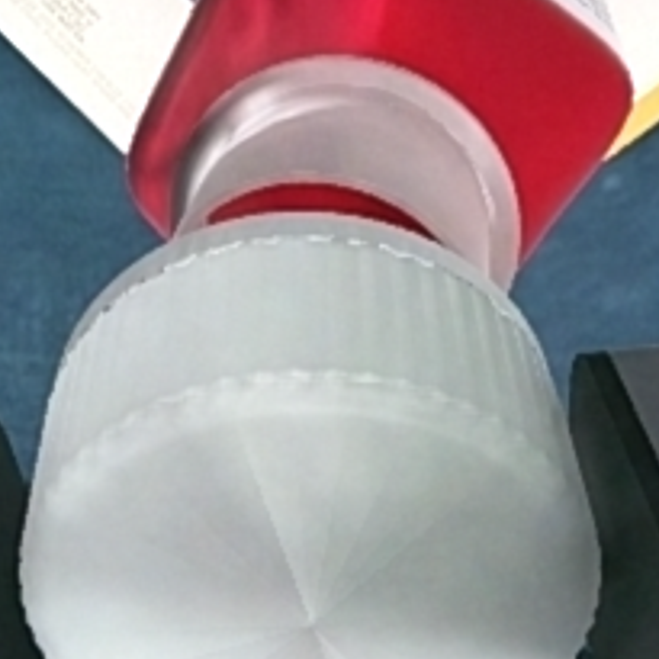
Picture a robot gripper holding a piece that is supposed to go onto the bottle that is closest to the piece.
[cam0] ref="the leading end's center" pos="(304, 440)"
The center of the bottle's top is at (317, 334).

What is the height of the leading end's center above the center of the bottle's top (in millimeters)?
22.8
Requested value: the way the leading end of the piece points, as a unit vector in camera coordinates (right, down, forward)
[0.00, -0.64, 0.77]
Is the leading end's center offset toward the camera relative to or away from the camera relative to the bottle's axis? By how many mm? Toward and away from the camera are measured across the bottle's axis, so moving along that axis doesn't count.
4.5 mm toward
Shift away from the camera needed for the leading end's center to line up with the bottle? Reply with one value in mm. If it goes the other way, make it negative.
4.5
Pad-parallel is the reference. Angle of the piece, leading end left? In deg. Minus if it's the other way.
0
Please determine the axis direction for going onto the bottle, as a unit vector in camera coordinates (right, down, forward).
[0.16, -0.62, 0.76]
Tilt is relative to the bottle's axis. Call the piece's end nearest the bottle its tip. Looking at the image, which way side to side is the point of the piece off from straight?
Left
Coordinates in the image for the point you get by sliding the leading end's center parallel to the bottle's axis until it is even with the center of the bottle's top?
(339, 300)
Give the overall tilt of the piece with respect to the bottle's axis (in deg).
10
